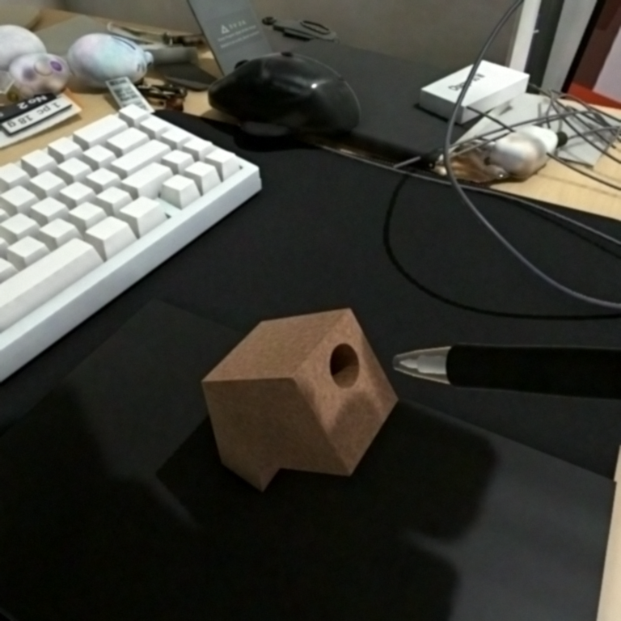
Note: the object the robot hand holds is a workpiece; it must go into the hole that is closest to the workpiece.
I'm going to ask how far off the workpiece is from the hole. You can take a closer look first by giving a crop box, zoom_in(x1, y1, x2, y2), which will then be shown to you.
zoom_in(290, 210, 570, 490)
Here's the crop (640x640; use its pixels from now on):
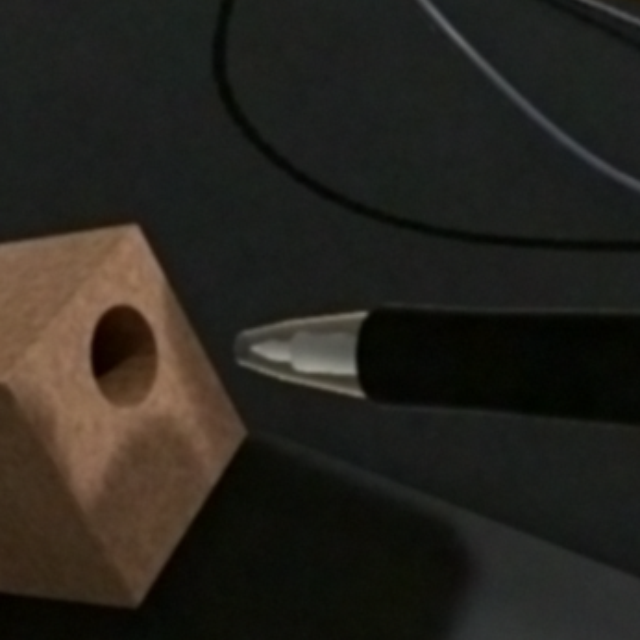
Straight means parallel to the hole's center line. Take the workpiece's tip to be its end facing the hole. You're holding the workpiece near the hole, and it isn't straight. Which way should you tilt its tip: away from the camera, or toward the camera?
away
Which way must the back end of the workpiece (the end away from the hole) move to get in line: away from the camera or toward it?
Toward it
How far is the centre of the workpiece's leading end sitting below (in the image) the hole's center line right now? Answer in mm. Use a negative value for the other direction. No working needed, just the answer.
-0.2
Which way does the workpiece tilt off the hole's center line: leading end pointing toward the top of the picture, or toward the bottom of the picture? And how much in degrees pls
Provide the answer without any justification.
6° up
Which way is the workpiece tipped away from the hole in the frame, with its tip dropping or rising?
rising
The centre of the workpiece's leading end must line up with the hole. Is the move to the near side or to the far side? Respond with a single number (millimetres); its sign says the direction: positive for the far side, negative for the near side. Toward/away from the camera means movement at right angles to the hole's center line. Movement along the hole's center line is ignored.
0.3
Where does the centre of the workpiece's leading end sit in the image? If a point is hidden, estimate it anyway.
[241, 348]
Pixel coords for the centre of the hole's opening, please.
[125, 356]
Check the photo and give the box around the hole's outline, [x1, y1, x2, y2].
[89, 303, 158, 409]
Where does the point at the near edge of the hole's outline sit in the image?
[89, 358]
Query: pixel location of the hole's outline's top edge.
[121, 303]
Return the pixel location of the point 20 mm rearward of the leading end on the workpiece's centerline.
[402, 356]
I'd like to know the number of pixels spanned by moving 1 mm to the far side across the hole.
5.0
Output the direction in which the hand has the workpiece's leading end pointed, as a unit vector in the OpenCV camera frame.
[-0.77, 0.01, 0.64]
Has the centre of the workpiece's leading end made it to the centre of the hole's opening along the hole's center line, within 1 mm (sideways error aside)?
no
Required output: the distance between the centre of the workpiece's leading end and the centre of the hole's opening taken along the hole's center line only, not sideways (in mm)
18.3
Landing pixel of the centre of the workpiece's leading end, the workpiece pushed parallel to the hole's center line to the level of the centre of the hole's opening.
[123, 355]
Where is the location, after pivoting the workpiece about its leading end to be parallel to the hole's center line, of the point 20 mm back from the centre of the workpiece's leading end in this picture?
[395, 338]
